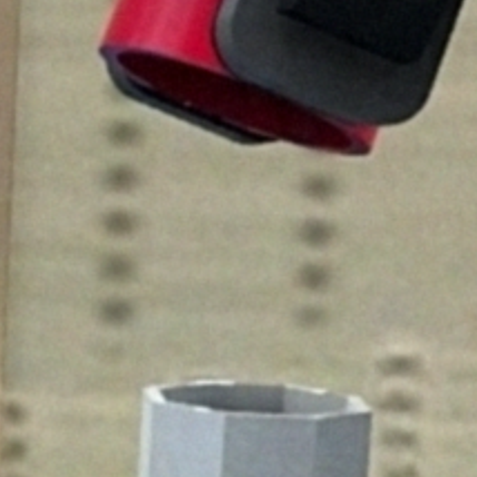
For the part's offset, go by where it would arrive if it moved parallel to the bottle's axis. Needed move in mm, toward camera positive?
-4 mm
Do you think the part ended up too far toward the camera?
Yes
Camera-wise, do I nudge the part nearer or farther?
farther
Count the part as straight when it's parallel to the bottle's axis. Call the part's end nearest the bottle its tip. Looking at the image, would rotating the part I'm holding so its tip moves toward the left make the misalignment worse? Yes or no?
Yes
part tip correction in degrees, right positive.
17.0
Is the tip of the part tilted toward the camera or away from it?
toward
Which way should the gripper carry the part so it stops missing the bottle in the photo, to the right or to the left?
It should carry it to the right.
